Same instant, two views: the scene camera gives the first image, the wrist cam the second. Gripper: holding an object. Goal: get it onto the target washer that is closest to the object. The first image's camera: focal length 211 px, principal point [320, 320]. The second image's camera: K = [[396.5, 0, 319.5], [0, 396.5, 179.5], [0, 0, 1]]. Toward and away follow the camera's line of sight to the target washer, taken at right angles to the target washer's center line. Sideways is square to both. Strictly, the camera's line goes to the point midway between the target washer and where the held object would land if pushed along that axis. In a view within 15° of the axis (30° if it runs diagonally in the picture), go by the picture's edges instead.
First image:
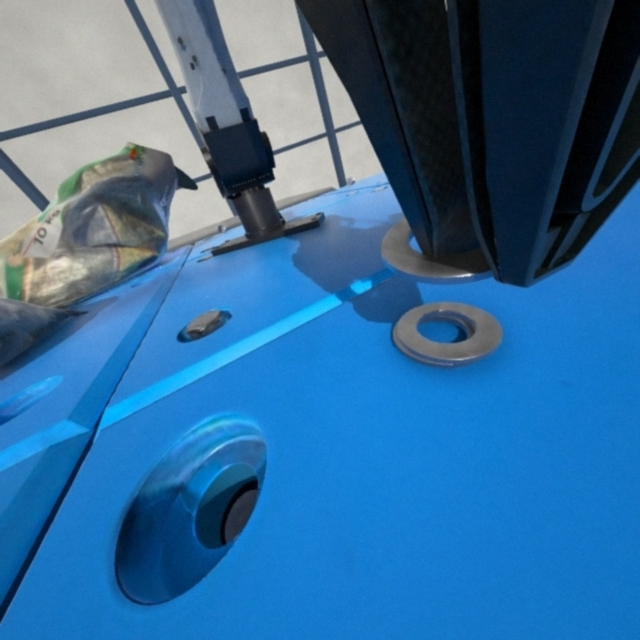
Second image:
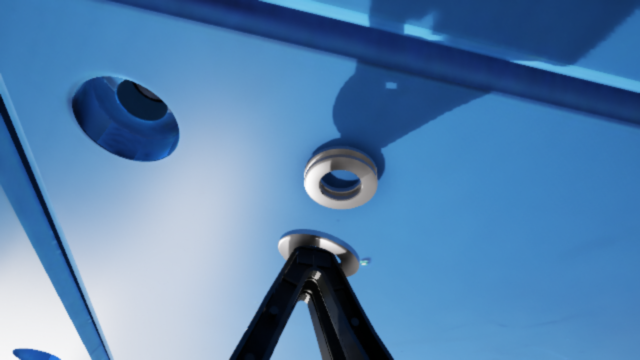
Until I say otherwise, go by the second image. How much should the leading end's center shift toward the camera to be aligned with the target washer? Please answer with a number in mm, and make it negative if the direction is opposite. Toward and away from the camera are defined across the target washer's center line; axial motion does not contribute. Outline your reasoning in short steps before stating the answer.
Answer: The second image: leading end at [319, 252], target washer at [340, 186]
The first image: leading end at [449, 241], target washer at [444, 324]
Let g be the gap along the axis, d the offset away from the second image's camera, and s the offset to the right in the second image
s ≈ -6.7 mm
In the second image it looks 24.1 mm out along the axis: 0.71 g + 0.71 d + 0.02 s = 24.1
In the first image it looks 19.4 mm out along the axis: 0.78 g - 0.27 d + 0.56 s = 19.4
Solving: g = 30.8 mm, d = 3.3 mm
=> +3.3

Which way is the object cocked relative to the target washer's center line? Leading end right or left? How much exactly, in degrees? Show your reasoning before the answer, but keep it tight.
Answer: Leading end at [319, 252]
10 mm back along its center line: [311, 277]
If it were straight, that would be at [317, 276]
The difference has a component of 5.8 px left
At about 2.91 px/mm, that's 5.8 / 2.91 = 2.0 mm
Its back end leans asin(2.0 / 10) = 12° that way, so its leading end points right
=> 12° right

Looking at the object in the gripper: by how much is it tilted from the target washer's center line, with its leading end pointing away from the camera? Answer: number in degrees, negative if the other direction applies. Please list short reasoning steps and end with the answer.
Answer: If it were straight, the object would be seen about 55° from end-on
It's seen about 63° from end-on
Its back end leans 63 - 55 = 8° away from the camera, so its leading end points toward the camera
=> -8

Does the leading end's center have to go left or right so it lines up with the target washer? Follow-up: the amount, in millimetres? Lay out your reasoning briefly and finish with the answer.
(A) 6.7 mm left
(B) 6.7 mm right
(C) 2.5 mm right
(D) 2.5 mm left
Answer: Leading end at [319, 252], target washer at [340, 186]
Gap along the axis ≈ 30.7 mm
Pushed straight on, it lands at [324, 191]
Its miss has a component of 16.2 px left
Scale that way ≈ 2.43 px/mm
Offset = 16.2 / 2.43 = 6.7 mm
=> B
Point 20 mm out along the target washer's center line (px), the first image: [446, 269]
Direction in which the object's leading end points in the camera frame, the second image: [0.26, -0.76, 0.60]
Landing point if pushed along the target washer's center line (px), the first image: [444, 340]
